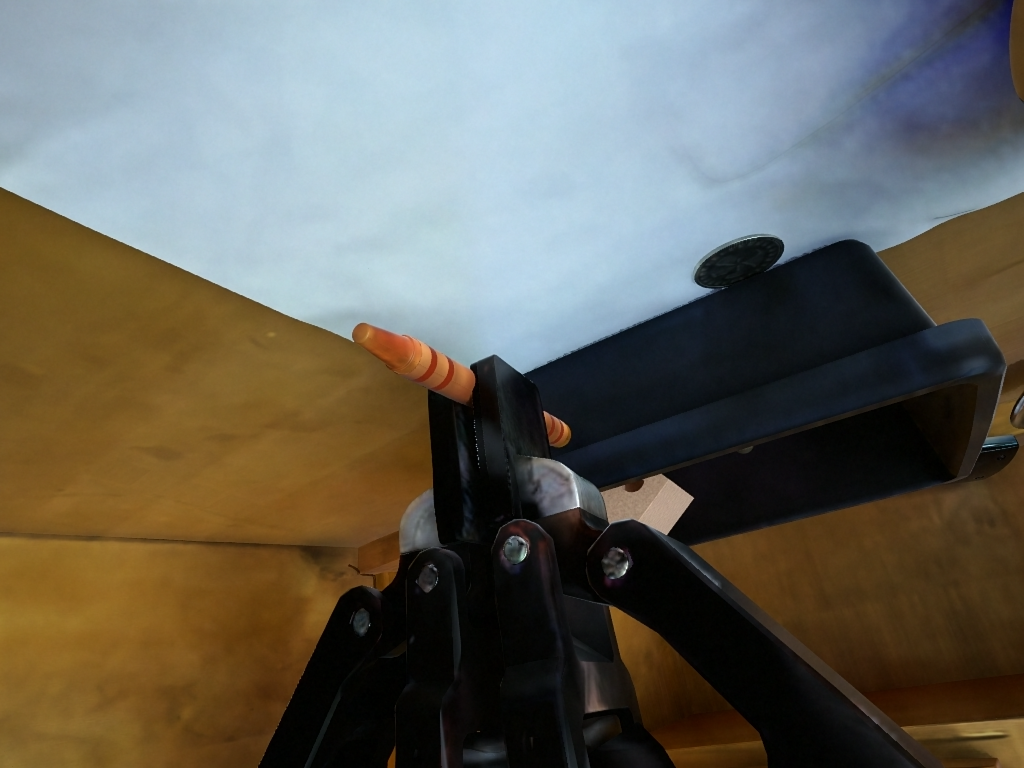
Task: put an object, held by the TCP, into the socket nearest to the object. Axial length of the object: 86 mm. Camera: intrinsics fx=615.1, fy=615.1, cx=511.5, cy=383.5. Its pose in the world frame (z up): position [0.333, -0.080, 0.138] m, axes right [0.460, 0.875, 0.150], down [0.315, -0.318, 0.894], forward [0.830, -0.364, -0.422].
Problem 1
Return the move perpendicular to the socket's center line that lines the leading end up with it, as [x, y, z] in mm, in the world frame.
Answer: [0.0, -1.1, -1.4]
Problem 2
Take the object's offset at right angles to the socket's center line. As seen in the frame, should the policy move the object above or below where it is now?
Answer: Above
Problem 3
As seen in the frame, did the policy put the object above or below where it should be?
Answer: Below
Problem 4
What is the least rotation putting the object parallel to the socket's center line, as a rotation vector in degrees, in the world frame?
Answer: [0, -2, -1]
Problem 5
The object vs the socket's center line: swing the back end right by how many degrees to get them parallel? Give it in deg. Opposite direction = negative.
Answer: 1
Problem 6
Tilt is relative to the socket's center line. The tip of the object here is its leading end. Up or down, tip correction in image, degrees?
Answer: Down 2°
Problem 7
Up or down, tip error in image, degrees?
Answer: Up 2°
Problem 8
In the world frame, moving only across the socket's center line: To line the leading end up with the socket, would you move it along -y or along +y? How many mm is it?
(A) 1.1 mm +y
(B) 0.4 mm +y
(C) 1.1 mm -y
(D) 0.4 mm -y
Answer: C
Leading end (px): (559, 435)
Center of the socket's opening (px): (631, 479)
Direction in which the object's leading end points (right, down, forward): [0.47, 0.28, 0.83]
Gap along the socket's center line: 75.2 mm
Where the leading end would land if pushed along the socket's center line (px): (634, 482)
